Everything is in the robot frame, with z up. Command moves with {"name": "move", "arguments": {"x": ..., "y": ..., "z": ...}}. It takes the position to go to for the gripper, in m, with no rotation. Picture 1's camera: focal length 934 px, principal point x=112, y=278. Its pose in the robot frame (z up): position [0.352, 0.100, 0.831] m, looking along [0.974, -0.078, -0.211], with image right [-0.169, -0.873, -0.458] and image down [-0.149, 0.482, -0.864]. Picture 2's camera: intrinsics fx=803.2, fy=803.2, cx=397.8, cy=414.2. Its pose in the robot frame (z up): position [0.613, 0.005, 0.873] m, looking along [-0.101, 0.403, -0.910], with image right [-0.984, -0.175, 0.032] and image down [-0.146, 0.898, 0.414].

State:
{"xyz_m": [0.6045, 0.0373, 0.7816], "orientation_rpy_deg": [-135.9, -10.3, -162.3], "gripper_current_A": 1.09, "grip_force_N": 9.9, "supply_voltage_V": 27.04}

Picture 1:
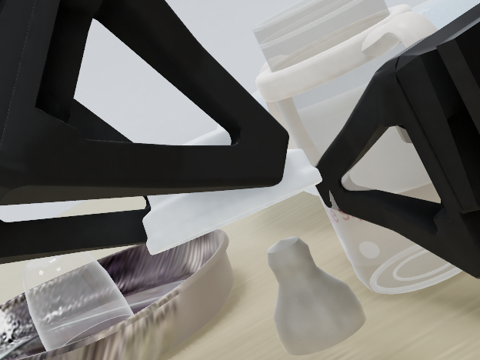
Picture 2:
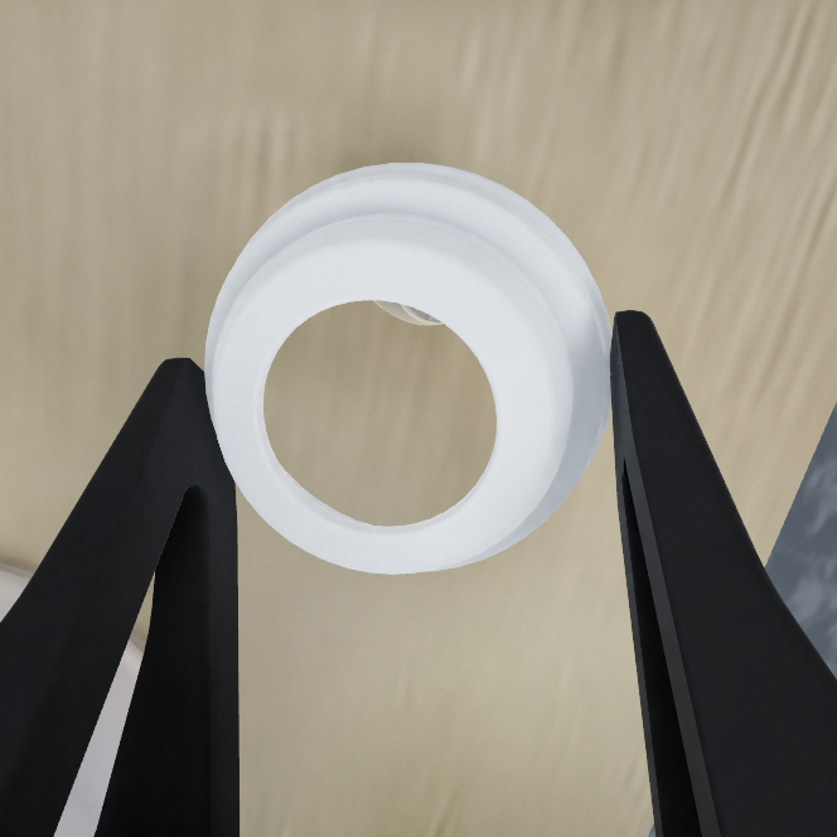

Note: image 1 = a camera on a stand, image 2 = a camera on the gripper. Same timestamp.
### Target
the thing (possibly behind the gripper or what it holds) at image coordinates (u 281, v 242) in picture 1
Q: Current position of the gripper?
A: [0.6045, 0.0373, 0.7816]

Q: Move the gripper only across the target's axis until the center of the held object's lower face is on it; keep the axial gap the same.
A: {"name": "move", "arguments": {"x": 0.6012, "y": 0.0293, "z": 0.7816}}
